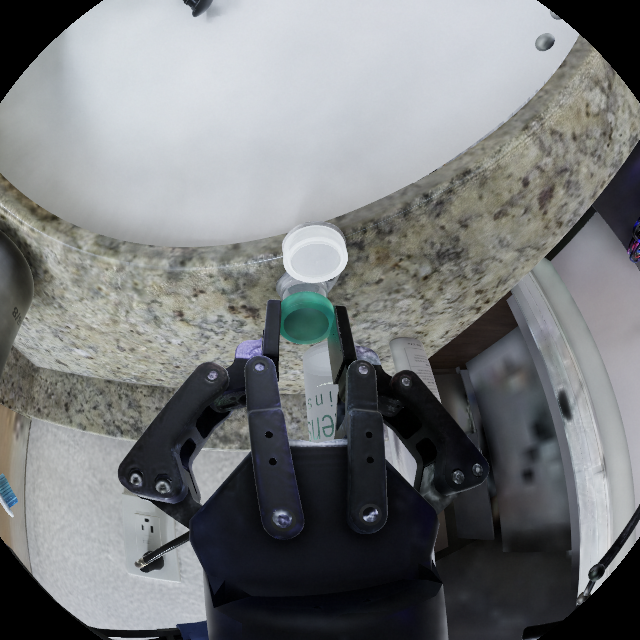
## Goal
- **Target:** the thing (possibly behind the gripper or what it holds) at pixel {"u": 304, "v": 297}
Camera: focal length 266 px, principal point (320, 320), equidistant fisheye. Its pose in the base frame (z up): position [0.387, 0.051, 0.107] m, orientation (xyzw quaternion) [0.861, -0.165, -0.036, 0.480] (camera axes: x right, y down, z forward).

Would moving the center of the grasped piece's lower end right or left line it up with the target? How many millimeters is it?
0.0 mm
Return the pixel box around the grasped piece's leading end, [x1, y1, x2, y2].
[277, 290, 333, 333]
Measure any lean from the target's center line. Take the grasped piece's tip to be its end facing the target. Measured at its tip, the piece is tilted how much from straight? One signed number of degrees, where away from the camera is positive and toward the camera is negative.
+15°
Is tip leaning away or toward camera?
away
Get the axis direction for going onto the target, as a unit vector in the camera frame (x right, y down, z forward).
[-0.10, -0.84, 0.54]
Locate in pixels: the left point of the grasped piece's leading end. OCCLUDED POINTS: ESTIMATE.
(277, 315)
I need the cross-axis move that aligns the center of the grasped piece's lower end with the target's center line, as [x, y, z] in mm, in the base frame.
[0.0, -0.1, 0.0]
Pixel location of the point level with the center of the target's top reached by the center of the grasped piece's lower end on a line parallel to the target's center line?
(304, 297)
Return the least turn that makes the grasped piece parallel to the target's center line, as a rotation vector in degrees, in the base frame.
[14, -4, 0]
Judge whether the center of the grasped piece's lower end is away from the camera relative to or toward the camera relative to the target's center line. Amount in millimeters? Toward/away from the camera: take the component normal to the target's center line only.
0.1 mm toward
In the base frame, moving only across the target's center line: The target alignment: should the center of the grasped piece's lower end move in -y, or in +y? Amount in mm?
0.1 mm -y
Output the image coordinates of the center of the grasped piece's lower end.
(305, 313)
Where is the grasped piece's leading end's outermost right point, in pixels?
(333, 311)
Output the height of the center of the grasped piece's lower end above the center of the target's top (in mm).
11.2
